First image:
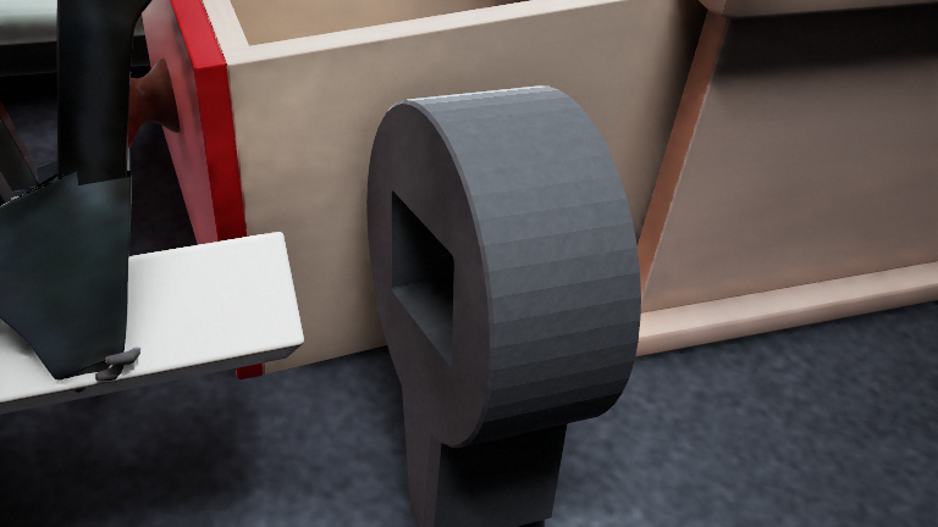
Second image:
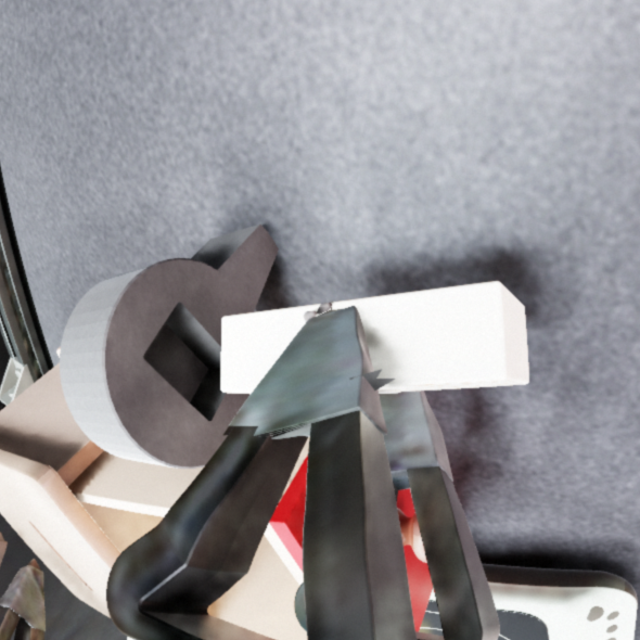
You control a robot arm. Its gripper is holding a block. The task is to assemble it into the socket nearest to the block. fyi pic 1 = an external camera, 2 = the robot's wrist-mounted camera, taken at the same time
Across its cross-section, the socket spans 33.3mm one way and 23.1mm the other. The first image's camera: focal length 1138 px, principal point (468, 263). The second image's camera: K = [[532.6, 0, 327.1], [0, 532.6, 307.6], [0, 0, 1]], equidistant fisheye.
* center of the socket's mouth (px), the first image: (420, 275)
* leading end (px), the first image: (286, 297)
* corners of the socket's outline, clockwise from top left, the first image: (391, 189), (454, 257), (451, 369), (392, 291)
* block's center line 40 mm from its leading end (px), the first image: (61, 339)
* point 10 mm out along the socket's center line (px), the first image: (371, 283)
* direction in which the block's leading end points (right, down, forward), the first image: [0.95, -0.17, 0.27]
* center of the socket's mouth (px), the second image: (194, 362)
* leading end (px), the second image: (255, 358)
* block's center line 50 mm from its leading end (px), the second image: (422, 345)
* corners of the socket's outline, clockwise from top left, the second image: (179, 300), (239, 367), (210, 422), (142, 357)
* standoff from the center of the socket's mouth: 26.3 mm
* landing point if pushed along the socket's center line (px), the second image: (195, 362)
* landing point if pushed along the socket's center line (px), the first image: (419, 276)
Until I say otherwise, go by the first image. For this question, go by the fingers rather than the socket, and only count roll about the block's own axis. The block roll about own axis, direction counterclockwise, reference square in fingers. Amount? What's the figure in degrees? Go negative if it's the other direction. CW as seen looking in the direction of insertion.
+19.0
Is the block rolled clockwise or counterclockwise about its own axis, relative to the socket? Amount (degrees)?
counterclockwise, 34.8 degrees
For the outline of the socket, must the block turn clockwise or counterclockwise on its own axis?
clockwise
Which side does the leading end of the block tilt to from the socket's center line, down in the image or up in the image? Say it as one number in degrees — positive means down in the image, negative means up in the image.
-1.1
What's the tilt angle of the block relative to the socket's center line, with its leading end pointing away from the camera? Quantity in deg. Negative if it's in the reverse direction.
-5.5
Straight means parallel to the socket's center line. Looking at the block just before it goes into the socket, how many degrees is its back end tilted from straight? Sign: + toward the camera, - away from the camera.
-5.5°
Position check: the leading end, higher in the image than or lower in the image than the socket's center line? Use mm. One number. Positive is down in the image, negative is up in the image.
+0.1
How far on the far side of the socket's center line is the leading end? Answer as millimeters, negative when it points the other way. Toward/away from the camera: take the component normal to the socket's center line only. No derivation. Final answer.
+0.5
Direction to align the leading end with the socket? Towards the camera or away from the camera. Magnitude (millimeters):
towards, 0.5 mm
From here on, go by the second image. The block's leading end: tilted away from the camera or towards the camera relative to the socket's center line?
towards
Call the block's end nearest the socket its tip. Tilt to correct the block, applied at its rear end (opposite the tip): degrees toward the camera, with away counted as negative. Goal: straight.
5.6°
